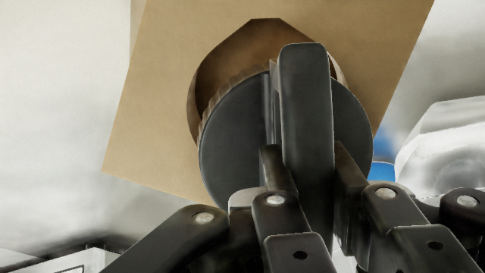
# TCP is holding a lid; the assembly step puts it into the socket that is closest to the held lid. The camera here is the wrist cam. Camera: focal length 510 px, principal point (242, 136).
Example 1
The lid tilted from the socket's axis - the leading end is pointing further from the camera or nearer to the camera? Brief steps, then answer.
Leading end at (279, 141)
50 mm back along its center line: (302, 183)
If it were straight, that would be at (286, 189)
The difference has a component of 3.6 px nearer to the camera
At about 2.8 px/mm, that's 3.6 / 2.8 = 1.3 mm
Its rear end leans asin(1.3 / 50) = 1° that way, so its leading end points further from the camera
Answer: Further
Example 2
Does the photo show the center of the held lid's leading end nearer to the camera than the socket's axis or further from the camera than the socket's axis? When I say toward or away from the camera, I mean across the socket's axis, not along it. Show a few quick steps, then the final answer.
Leading end at (279, 141), socket at (267, 110)
Gap along the axis ≈ 11.9 mm
Pushed straight in, it lands at (277, 133)
Its miss has a component of 23.9 px further from the camera
Scale that way ≈ 2.17 px/mm
Offset = 23.9 / 2.17 = 11.0 mm
Answer: Further
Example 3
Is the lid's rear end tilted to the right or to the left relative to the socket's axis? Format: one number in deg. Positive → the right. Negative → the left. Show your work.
Leading end at (279, 141)
50 mm back along its center line: (302, 183)
If it were straight, that would be at (286, 189)
The difference has a component of 17.5 px to the right
At about 3.04 px/mm, that's 17.5 / 3.04 = 5.8 mm
Its rear end leans asin(5.8 / 50) = 7° that way, so its leading end points to the left
Answer: +7
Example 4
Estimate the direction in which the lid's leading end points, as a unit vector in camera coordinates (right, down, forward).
[-0.09, -0.26, 0.96]
